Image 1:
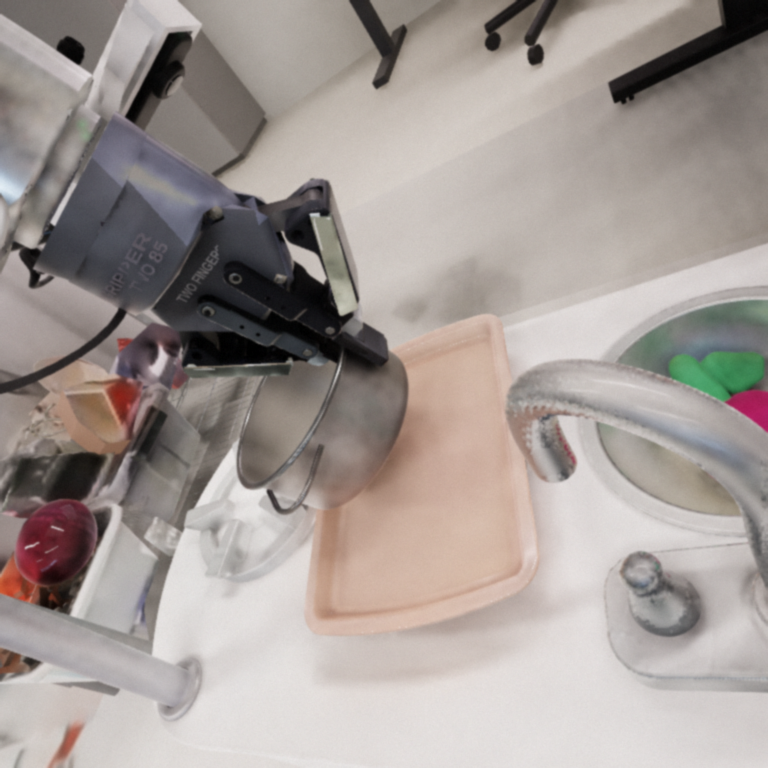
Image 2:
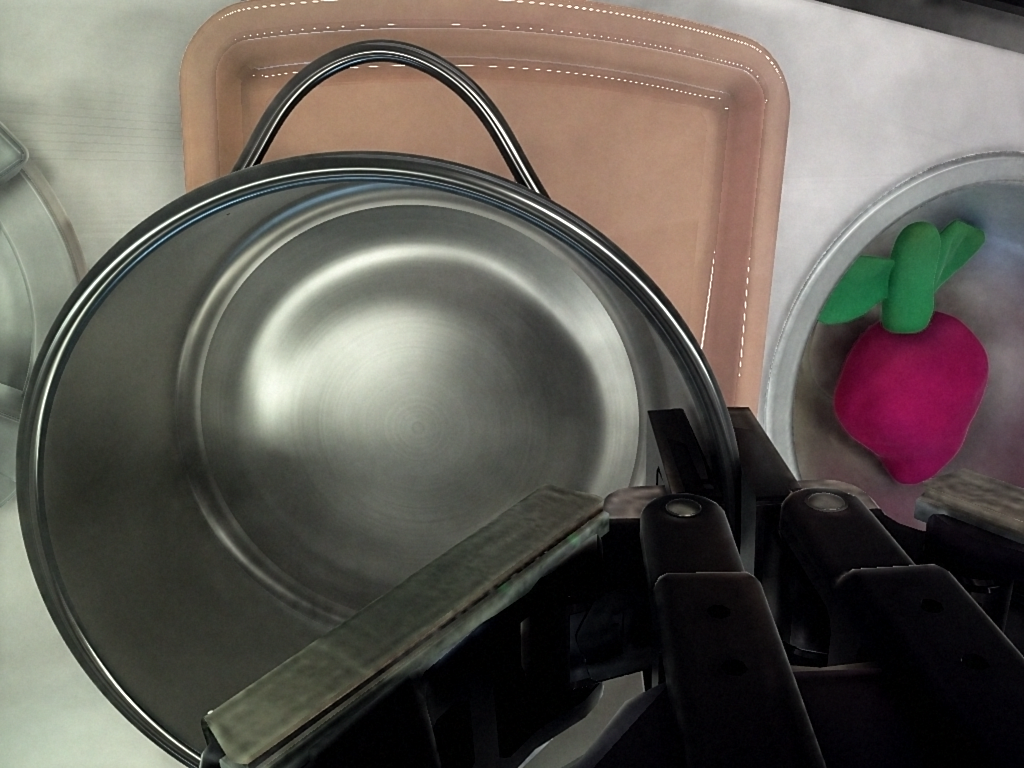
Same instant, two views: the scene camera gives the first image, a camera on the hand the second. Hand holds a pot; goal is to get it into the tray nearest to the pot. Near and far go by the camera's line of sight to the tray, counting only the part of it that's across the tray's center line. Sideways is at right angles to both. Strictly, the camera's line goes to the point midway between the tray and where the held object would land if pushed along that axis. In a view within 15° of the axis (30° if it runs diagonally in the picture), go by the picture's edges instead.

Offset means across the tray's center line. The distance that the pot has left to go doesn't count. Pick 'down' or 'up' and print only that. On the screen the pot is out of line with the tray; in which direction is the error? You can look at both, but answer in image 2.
up
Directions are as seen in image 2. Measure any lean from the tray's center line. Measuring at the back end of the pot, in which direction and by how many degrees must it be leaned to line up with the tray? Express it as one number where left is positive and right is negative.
-17°
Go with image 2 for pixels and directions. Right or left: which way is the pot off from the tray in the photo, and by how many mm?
Left, 26 mm
